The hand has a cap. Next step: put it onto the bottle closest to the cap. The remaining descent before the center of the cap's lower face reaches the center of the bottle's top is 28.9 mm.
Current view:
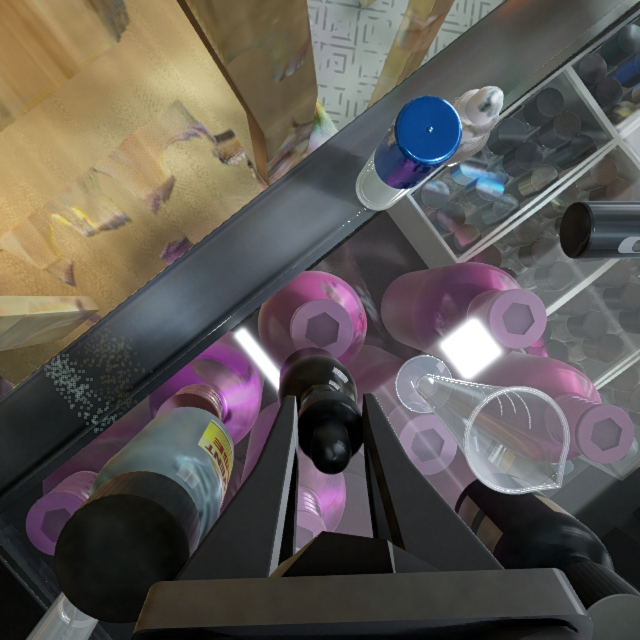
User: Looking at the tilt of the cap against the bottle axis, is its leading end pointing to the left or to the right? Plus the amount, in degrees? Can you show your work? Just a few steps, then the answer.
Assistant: Leading end at [329, 421]
30 mm back along its center line: [331, 454]
If it were straight, that would be at [340, 447]
The difference has a component of 9.1 px to the left
At about 3.55 px/mm, that's 9.1 / 3.55 = 2.6 mm
Its tail end leans asin(2.6 / 30) = 5° that way, so its leading end points to the right
Final answer: right, 5°

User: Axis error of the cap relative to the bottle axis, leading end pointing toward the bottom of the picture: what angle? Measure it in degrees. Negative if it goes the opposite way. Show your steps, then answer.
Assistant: Leading end at [329, 421]
30 mm back along its center line: [331, 454]
If it were straight, that would be at [340, 447]
The difference has a component of 6.6 px toward the bottom of the picture
At about 3.52 px/mm, that's 6.6 / 3.52 = 1.9 mm
Its tail end leans asin(1.9 / 30) = 4° that way, so its leading end points toward the top of the picture
Final answer: -4

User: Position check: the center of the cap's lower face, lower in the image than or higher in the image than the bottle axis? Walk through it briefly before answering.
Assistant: Leading end at [329, 421], bottle at [322, 409]
Gap along the axis ≈ 28.9 mm
Pushed straight on, it lands at [322, 403]
Its miss has a component of 5.5 px toward the top of the picture
Scale that way ≈ 2.5 px/mm
Offset = 5.5 / 2.5 = 2.2 mm
Final answer: higher
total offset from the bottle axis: 2.2 mm
